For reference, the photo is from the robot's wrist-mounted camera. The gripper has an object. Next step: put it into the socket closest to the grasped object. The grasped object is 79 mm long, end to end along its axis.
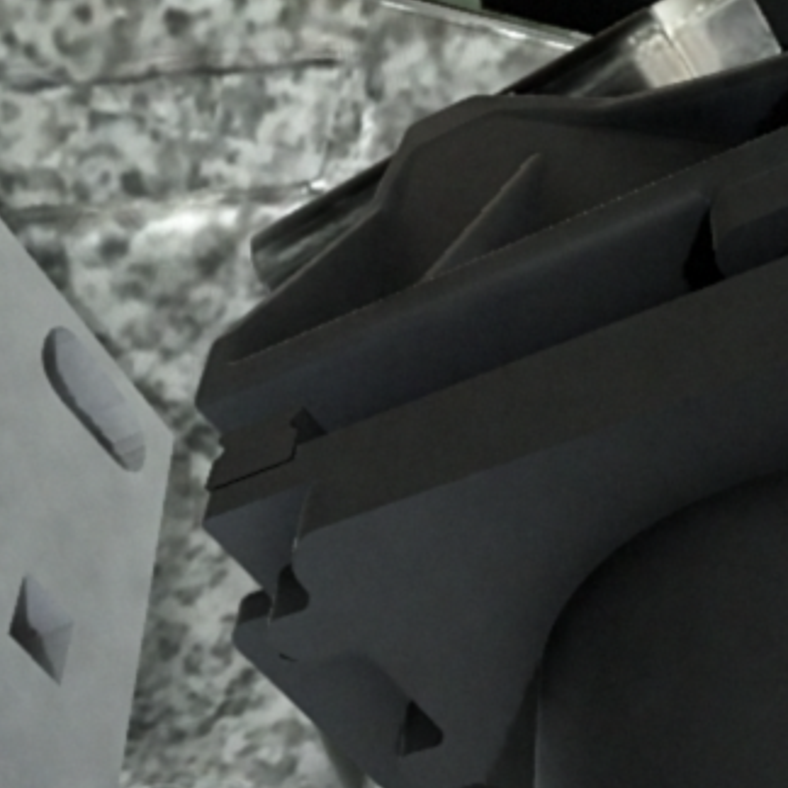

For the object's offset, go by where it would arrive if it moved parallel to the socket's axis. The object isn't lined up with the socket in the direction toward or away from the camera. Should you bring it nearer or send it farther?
Nearer

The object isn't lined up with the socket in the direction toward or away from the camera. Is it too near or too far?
Too far

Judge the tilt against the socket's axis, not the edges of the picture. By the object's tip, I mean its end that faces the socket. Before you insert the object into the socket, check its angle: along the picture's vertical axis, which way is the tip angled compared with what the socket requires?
Down

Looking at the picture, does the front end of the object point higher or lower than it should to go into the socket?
lower

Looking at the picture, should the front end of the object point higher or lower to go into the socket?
higher

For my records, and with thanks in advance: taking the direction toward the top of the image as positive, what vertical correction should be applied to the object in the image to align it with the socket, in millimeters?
-1.8 mm
